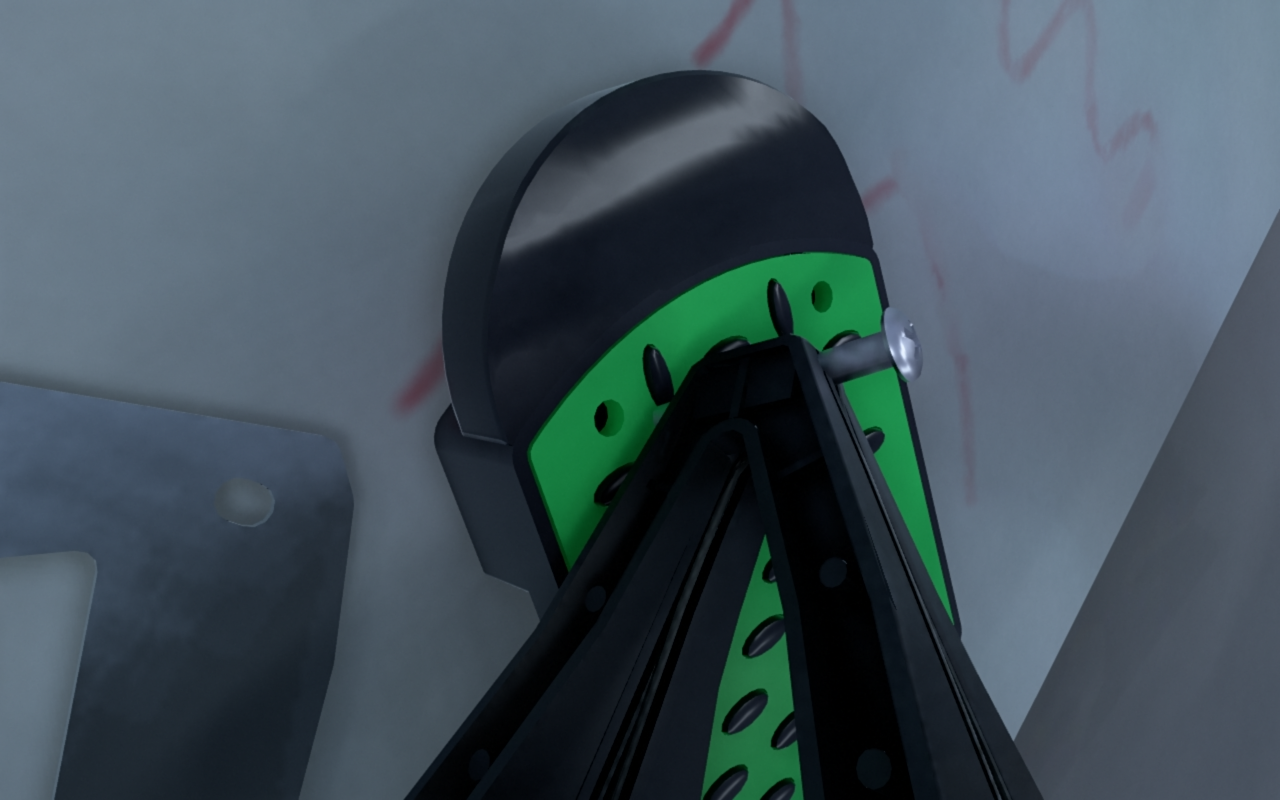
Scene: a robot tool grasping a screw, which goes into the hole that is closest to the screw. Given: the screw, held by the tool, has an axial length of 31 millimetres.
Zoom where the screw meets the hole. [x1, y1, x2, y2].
[550, 240, 990, 680]
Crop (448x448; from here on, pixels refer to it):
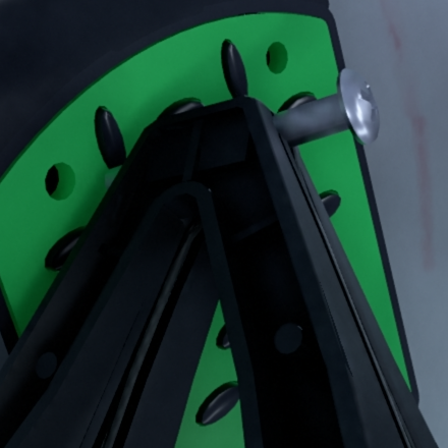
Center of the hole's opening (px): (60, 181)
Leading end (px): (114, 185)
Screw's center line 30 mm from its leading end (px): (362, 105)
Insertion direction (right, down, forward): [-0.62, -0.07, 0.78]
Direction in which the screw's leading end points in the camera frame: [-0.81, 0.28, 0.52]
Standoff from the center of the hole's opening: 0.26 cm
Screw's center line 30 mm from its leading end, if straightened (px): (322, 214)
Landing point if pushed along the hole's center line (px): (100, 183)

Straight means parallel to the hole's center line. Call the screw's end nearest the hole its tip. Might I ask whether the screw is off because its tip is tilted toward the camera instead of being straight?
Yes

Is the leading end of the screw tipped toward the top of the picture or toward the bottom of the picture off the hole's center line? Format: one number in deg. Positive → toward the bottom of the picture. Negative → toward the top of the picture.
22

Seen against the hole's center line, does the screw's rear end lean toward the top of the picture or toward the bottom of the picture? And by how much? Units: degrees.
Up, 22 degrees

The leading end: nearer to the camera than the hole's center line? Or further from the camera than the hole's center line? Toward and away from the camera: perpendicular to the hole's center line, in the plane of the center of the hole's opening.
Further

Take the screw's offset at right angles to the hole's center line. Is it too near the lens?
No
